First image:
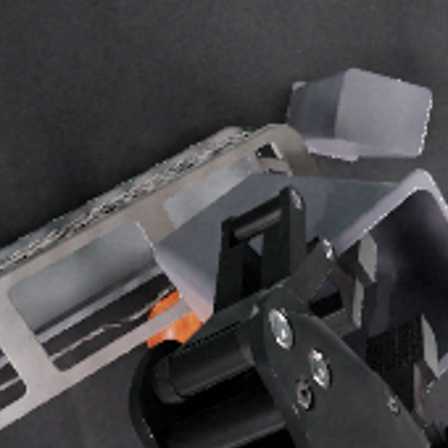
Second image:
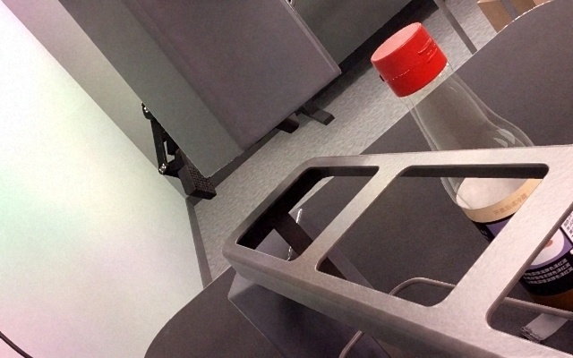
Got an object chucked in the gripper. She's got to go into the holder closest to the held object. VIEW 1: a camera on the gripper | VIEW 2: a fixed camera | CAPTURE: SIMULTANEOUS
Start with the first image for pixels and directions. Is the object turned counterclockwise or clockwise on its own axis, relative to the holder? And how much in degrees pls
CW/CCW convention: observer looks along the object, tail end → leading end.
Counterclockwise, 5.1°

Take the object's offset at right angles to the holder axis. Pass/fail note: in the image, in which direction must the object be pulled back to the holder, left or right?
Right

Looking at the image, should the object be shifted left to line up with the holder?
No

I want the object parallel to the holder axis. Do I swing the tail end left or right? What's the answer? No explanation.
Left

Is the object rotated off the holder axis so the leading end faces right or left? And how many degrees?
Left, 10.8°

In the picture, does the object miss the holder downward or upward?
It misses downward in the picture.
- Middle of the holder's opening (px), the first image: (241, 210)
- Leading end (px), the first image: (233, 246)
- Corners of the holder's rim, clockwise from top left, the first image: (160, 202), (274, 139), (317, 218), (208, 284)
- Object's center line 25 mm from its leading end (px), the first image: (254, 255)
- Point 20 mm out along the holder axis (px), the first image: (248, 215)
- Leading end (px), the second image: (269, 129)
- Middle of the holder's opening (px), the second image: (301, 208)
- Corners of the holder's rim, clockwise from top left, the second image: (306, 166), (384, 166), (294, 264), (233, 243)
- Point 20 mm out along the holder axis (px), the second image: (267, 169)
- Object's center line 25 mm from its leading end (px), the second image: (223, 71)
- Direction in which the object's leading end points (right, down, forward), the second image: [0.62, 0.78, 0.10]
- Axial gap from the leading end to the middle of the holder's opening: 33.1 mm
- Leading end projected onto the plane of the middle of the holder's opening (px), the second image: (328, 198)
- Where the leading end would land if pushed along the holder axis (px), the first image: (223, 236)

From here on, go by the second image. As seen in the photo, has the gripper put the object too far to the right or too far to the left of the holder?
It has put it too far to the right.

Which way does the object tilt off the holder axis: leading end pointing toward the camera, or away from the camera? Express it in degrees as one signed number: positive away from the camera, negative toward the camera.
-10.5

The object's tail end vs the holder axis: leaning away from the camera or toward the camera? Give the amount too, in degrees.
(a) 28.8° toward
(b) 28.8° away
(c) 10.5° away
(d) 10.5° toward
c
